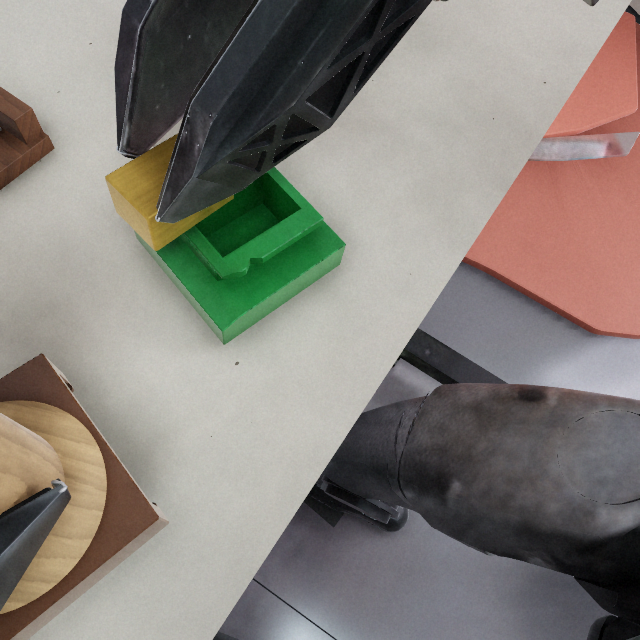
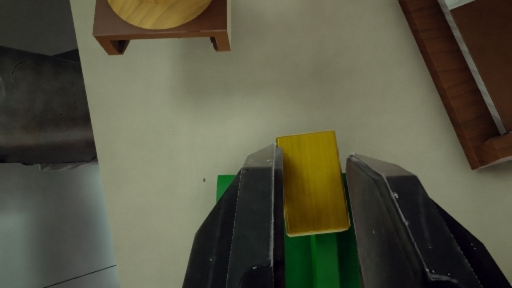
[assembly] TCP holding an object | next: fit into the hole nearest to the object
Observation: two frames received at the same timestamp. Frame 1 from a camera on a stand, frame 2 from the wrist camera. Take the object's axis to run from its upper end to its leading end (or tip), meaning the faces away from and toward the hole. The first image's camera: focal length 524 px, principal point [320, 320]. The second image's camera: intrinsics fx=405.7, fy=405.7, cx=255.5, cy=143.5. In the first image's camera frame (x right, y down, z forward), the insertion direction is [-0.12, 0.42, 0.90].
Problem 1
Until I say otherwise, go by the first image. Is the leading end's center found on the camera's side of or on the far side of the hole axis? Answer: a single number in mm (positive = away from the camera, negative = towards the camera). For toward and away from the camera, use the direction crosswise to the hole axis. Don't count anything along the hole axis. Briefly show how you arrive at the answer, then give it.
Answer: Leading end at [177, 205], hole at [244, 211]
Gap along the axis ≈ 8.1 mm
Pushed straight in, it lands at [180, 223]
Its miss has a component of 7.6 px towards the camera
Scale that way ≈ 3.01 px/mm
Offset = 7.6 / 3.01 = 2.5 mm
Answer: -2.5

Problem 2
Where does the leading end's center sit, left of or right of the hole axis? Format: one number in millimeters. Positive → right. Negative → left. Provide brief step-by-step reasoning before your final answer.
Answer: Leading end at [177, 205], hole at [244, 211]
Gap along the axis ≈ 8.1 mm
Pushed straight in, it lands at [180, 223]
Its miss has a component of 64.4 px left
Scale that way ≈ 3.68 px/mm
Offset = 64.4 / 3.68 = 17.5 mm
Answer: -17.5

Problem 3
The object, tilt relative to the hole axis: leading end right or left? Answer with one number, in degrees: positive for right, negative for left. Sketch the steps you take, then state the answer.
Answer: Leading end at [177, 205]
10 mm back along its center line: [173, 180]
If it were straight, that would be at [171, 179]
The difference has a component of 1.2 px right
At about 4.27 px/mm, that's 1.2 / 4.27 = 0.3 mm
Its upper end leans asin(0.3 / 10) = 2° that way, so its leading end points left
Answer: -2

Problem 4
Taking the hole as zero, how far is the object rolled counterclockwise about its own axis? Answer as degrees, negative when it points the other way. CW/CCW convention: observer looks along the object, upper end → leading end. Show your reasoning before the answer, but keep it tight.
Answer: Across its leading end, its midline runs from [135, 232] to [215, 179]
Matched to the hole, that would run from [132, 229] to [218, 182]
So it's rolled about 5° counterclockwise
Answer: 5

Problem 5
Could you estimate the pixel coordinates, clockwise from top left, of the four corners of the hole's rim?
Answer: [184, 213], [263, 168], [302, 208], [222, 258]

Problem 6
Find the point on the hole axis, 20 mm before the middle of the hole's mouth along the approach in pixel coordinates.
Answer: [243, 162]

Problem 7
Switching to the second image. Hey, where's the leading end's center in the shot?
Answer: [308, 188]

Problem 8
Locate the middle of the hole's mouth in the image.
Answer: [286, 247]

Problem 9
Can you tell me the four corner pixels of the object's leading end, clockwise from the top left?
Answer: [276, 148], [329, 142], [343, 231], [286, 237]

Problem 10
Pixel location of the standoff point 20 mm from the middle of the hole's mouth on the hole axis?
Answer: [288, 245]

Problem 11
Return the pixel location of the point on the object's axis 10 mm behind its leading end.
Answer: [310, 183]

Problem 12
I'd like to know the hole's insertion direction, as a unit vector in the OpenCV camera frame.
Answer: [0.05, 0.27, 0.96]

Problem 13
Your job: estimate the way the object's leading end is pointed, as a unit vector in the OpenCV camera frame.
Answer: [0.07, 0.25, 0.97]

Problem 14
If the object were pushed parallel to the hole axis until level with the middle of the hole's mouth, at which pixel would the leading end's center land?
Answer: [306, 192]

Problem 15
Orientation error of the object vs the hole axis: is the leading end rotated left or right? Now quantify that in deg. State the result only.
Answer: 1 degree right

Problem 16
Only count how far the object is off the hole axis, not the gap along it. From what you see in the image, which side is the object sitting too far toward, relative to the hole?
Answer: The right

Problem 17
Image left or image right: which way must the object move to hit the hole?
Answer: Image left
